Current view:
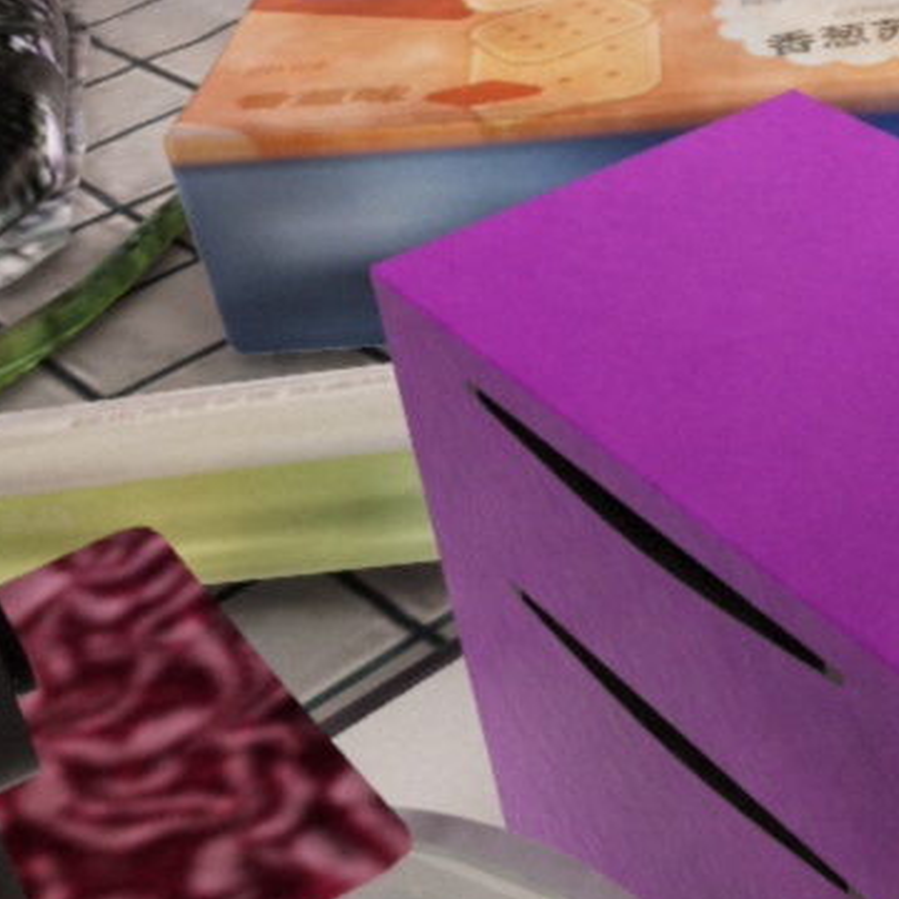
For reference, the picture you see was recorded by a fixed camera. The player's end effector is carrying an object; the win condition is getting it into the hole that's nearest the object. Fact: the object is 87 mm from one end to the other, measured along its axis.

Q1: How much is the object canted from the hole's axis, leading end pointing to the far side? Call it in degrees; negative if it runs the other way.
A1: -1.3

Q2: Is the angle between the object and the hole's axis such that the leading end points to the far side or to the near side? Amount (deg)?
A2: Near side, 1.3°

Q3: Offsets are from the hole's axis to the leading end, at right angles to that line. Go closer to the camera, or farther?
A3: Farther.

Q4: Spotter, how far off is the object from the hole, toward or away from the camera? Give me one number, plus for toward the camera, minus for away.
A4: +1.9 mm
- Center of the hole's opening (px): (635, 529)
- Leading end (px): (273, 669)
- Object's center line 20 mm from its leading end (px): (52, 784)
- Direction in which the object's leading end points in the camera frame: [0.80, -0.43, 0.41]
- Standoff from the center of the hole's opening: 36.4 mm
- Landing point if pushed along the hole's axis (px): (624, 491)
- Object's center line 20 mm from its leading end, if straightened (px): (51, 782)
